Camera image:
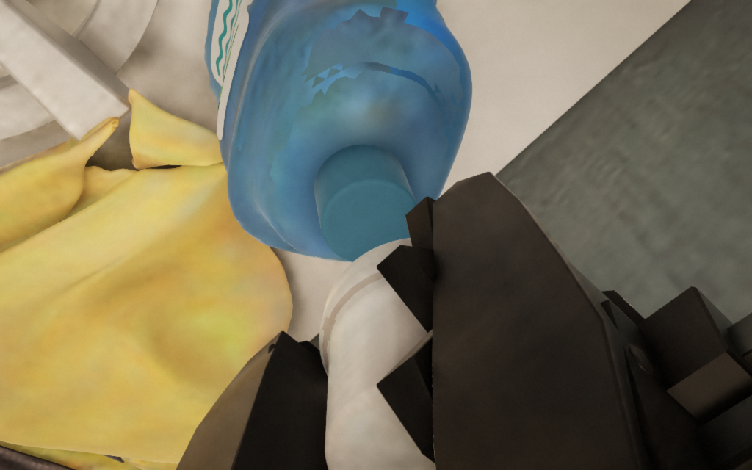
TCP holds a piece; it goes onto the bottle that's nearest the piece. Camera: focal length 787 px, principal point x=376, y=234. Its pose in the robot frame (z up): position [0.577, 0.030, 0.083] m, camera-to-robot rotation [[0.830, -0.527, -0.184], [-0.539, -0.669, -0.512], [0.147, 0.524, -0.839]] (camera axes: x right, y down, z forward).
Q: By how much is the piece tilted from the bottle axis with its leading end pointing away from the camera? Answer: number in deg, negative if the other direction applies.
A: 9

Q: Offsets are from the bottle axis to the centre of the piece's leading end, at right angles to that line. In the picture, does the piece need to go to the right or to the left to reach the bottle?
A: It needs to go to the left.

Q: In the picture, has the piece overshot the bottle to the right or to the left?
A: It has overshot to the right.

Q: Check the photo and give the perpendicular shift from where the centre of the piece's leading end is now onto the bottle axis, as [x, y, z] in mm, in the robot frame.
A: [-3.3, -0.1, 0.0]

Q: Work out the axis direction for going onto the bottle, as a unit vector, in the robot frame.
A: [0.00, 0.00, -1.00]

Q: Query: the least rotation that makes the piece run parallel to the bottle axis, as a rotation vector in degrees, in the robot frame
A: [11, 7, 0]

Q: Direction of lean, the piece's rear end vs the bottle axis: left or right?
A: left

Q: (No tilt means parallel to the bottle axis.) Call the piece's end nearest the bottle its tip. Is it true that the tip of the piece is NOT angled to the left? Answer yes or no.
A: yes

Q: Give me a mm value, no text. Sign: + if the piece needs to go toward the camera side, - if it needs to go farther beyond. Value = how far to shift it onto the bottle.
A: -1.2

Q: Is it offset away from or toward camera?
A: Toward

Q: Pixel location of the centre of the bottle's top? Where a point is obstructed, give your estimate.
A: x=370, y=223

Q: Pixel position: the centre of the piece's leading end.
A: x=424, y=325

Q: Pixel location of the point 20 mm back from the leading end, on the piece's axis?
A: x=422, y=433

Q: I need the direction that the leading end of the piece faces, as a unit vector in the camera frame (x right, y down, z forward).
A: [0.07, -0.44, 0.89]

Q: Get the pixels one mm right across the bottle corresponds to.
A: 6.5

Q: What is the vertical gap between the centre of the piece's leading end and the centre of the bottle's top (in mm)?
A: 28.0 mm

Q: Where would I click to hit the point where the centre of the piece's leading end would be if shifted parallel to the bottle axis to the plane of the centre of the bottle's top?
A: x=388, y=211

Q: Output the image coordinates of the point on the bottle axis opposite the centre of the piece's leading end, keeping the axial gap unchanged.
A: x=402, y=339

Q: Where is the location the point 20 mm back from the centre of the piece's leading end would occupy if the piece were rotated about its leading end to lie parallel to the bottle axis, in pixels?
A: x=463, y=446
